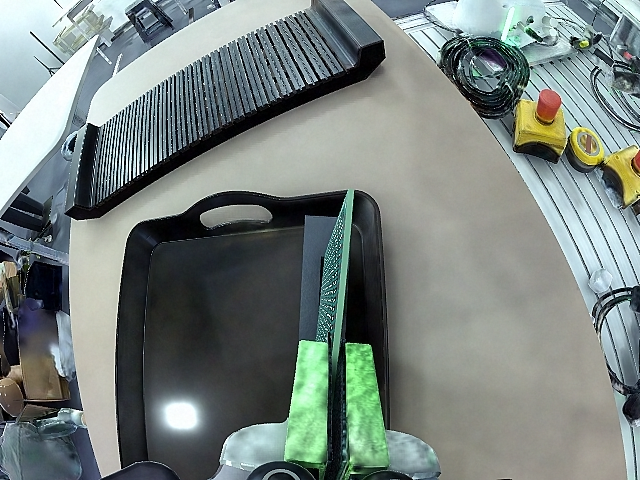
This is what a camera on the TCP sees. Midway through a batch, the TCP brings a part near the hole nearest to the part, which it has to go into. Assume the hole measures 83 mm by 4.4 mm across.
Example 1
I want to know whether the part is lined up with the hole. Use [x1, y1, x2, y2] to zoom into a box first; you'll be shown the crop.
[150, 190, 440, 480]
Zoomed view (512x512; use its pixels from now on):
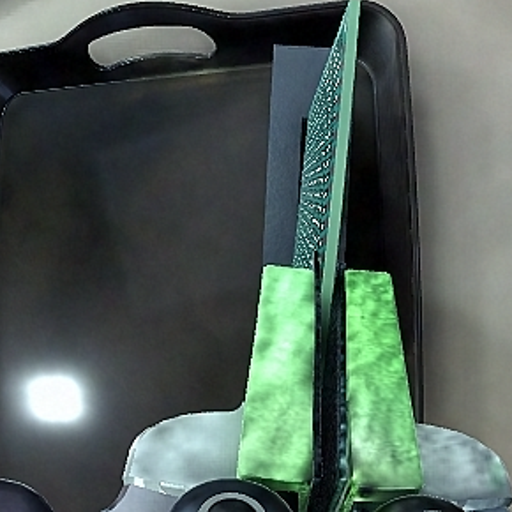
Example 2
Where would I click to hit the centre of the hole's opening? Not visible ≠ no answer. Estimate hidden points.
(302, 232)
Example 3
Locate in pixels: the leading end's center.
(299, 225)
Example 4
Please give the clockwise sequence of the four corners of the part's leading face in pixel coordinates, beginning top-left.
(308, 114), (313, 114), (289, 334), (285, 334)
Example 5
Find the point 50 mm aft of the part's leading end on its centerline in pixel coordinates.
(305, 237)
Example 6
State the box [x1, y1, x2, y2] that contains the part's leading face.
[285, 114, 313, 334]
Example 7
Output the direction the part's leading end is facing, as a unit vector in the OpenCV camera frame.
[-0.04, 0.19, 0.98]
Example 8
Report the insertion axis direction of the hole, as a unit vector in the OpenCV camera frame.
[-0.05, 0.20, 0.98]
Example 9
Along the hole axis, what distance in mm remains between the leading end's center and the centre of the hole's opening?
Unclear from nearly end-on: roughly 0 to 9 mm. A look from the side would settle it.
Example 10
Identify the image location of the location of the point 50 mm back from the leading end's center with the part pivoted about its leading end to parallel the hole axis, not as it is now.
(308, 234)
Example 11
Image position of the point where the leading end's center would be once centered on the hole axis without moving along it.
(303, 232)
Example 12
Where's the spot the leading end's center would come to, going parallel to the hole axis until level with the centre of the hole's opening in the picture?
(299, 225)
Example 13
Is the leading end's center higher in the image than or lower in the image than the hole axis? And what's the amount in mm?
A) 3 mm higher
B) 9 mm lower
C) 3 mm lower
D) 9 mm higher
A
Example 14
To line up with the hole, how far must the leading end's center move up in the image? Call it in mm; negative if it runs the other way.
-3
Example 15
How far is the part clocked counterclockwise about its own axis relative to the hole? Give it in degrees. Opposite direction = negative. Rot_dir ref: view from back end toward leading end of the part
-3
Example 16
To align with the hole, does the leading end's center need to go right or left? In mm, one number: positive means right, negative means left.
1
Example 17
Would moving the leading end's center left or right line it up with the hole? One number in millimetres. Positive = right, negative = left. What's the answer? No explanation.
1
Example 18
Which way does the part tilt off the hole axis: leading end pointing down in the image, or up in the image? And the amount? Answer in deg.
Up, 1 deg
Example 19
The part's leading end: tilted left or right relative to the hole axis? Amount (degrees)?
Right, 1 deg
